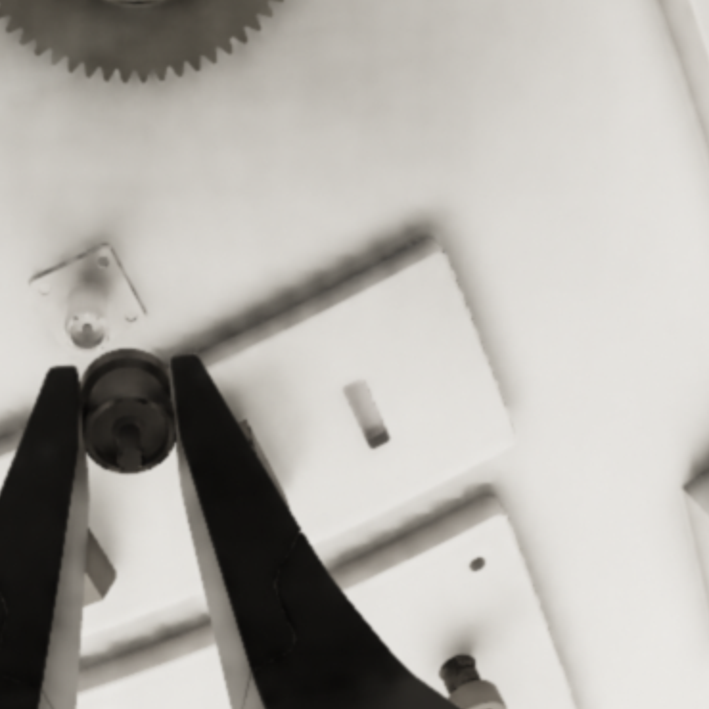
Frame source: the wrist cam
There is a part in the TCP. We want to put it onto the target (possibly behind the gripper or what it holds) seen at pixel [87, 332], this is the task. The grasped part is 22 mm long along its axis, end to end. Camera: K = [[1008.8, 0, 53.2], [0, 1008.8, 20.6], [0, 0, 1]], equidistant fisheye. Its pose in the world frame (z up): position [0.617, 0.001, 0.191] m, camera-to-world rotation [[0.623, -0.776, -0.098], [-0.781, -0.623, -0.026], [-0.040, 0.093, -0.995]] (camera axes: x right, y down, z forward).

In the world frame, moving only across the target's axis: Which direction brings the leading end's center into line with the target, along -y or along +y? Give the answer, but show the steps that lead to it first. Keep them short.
Move right ≈ -6.3 mm, along [0.65, -0.76, 0.00]
Move to the far side ≈ 0.6 mm, along [-0.76, -0.65, 0.00]
y: -6.3 × -0.76 + 0.6 × -0.65 = 4.4 mm
Answer: +y
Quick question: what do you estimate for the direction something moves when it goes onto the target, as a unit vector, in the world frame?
[0.00, 0.00, -1.00]
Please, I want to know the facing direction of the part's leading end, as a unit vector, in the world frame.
[0.01, 0.00, -1.00]
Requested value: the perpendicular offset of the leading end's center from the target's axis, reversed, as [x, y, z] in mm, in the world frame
[-4.6, 4.4, 0.0]
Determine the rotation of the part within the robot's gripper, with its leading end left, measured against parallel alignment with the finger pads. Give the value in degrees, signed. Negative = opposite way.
0
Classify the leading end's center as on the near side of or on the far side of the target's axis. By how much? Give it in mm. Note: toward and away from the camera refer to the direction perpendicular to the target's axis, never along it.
near side, 0.6 mm
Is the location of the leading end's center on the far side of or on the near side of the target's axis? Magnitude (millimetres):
near side, 0.6 mm
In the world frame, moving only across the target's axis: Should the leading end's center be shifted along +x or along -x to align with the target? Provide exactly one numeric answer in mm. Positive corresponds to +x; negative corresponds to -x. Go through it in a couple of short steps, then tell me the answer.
Move right ≈ -6.3 mm, along [0.65, -0.76, 0.00]
Move to the far side ≈ 0.6 mm, along [-0.76, -0.65, 0.00]
x: -6.3 × 0.65 + 0.6 × -0.76 = -4.6 mm
Answer: -4.6
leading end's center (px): (126, 389)
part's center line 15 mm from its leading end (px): (129, 435)
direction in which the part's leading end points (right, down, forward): [0.04, -0.10, 0.99]
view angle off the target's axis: 23°
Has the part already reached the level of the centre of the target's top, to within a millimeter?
no
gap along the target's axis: 24.6 mm
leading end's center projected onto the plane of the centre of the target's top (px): (122, 328)
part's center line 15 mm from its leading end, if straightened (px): (129, 435)
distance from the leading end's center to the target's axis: 6.4 mm
